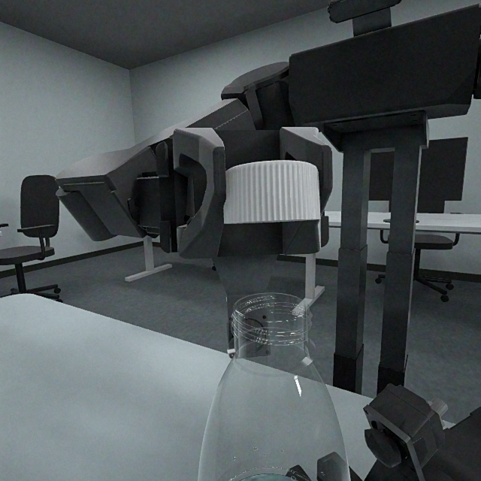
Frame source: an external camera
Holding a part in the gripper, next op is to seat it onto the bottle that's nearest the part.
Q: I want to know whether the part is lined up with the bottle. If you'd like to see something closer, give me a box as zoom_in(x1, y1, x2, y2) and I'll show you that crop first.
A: zoom_in(90, 100, 360, 370)
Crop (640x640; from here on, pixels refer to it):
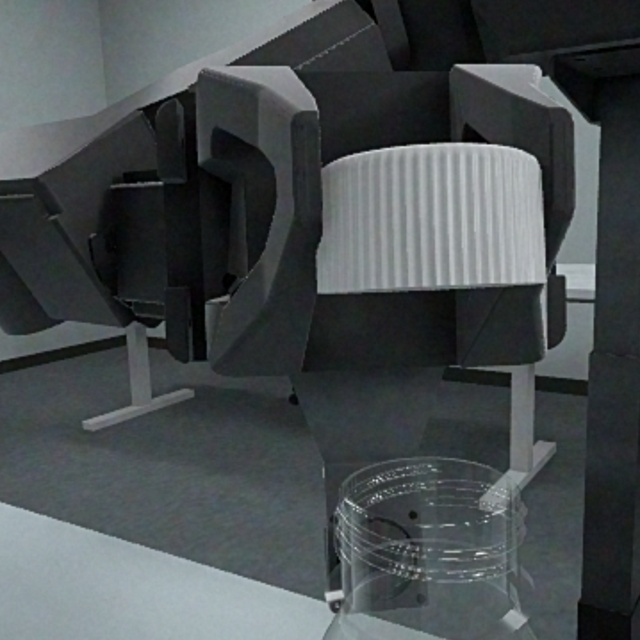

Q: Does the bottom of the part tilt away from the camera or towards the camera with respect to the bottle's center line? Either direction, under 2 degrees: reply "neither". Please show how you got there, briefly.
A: If it were straight, the part would be seen about 83° from end-on
It's seen about 91° from end-on
Its back end leans 91 - 83 = 8° away from the camera, so its bottom points towards the camera
Answer: towards

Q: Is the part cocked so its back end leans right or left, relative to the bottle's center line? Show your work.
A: Bottom at (430, 288)
10 mm back along its center line: (427, 216)
If it were straight, that would be at (429, 216)
The difference has a component of 2.3 px left
At about 7.25 px/mm, that's 2.3 / 7.25 = 0.3 mm
Its back end leans asin(0.3 / 10) = 2° that way, so its bottom points right
Answer: left

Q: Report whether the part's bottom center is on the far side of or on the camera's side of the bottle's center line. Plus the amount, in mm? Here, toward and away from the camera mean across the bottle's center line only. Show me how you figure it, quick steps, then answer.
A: Bottom at (430, 288), bottle at (429, 486)
Gap along the axis ≈ 30.5 mm
Pushed straight on, it lands at (431, 493)
Its miss has a component of 6.9 px towards the camera
Scale that way ≈ 2.63 px/mm
Offset = 6.9 / 2.63 = 2.6 mm
Answer: camera's side, 2.6 mm

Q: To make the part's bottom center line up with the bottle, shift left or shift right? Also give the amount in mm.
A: left, 0.4 mm

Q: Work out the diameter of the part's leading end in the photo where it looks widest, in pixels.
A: 228 px

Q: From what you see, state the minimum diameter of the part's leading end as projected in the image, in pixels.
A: 4 px

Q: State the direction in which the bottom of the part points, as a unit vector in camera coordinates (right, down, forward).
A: [0.04, 1.00, 0.04]
